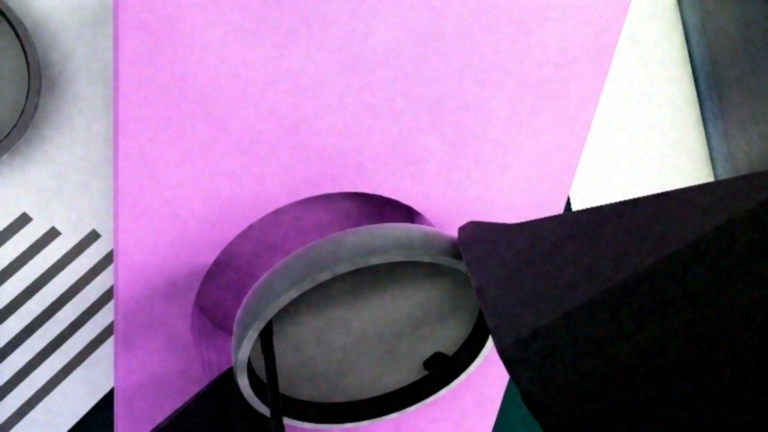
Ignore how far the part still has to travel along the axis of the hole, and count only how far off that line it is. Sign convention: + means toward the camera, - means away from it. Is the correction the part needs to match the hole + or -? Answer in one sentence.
The correction is -.
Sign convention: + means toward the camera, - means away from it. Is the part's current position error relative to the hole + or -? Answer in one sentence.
The error is +.
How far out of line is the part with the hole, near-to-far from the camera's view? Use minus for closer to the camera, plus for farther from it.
-4 mm
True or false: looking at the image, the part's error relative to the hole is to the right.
True
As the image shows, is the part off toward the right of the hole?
Yes
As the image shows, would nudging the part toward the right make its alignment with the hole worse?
Yes
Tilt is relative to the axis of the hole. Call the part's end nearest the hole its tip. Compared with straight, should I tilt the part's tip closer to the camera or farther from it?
Farther from the camera.
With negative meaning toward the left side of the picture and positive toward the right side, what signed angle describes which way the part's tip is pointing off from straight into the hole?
+7°
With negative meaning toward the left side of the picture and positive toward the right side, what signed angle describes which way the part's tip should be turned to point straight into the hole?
-7°
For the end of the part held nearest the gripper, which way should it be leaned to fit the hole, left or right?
right
